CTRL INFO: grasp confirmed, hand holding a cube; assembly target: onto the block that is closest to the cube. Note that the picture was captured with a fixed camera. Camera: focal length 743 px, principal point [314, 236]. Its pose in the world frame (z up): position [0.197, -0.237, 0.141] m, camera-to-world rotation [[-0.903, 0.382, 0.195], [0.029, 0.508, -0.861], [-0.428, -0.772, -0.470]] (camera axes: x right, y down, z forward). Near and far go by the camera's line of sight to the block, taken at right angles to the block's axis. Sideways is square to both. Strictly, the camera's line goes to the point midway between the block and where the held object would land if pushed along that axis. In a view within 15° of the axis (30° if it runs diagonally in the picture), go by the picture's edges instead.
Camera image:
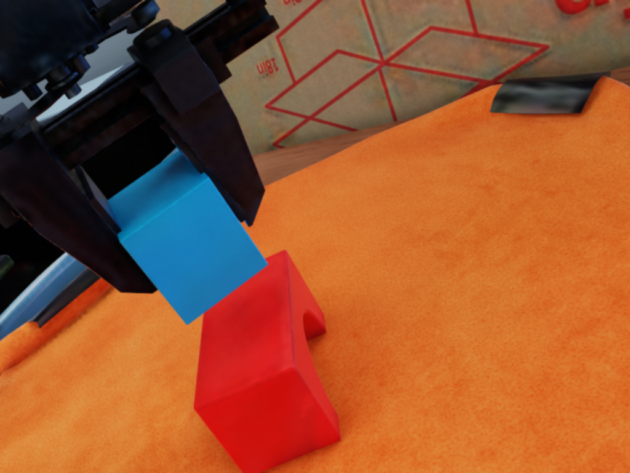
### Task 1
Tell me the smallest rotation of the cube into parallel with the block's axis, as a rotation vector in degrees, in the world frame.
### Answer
[2, -2, 0]
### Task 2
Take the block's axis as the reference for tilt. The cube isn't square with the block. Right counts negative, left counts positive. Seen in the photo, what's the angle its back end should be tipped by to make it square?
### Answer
-3°
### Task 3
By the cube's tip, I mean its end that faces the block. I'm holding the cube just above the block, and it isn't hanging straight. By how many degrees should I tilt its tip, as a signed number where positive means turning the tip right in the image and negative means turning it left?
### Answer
-3°
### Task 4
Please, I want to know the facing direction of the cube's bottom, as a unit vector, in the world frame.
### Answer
[-0.04, -0.04, -1.00]
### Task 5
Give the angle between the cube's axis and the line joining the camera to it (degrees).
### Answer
62
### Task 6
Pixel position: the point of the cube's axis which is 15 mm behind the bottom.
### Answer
[183, 232]
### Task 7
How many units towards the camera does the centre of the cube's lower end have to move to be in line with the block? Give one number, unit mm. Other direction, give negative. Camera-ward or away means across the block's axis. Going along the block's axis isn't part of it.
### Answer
0.0
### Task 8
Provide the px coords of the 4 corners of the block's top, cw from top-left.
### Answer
[205, 283], [286, 247], [293, 365], [191, 408]
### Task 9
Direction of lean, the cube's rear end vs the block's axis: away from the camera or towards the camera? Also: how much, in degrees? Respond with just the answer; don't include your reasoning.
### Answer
1 deg towards
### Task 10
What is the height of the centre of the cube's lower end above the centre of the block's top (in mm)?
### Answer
17.7
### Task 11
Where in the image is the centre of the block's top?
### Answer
[243, 319]
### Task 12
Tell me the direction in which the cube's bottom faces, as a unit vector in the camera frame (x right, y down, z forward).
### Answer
[0.46, 0.74, 0.50]
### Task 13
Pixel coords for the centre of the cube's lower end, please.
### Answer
[213, 273]
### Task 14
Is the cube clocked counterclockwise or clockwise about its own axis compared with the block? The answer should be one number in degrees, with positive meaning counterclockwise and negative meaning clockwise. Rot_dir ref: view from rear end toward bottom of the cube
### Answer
20
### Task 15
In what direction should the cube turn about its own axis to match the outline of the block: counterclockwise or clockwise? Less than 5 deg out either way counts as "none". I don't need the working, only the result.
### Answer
clockwise
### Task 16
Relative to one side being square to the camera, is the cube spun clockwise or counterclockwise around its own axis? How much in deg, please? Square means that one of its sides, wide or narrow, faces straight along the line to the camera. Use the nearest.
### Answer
1 deg clockwise
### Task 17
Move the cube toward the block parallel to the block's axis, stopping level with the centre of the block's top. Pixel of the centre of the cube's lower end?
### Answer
[244, 319]
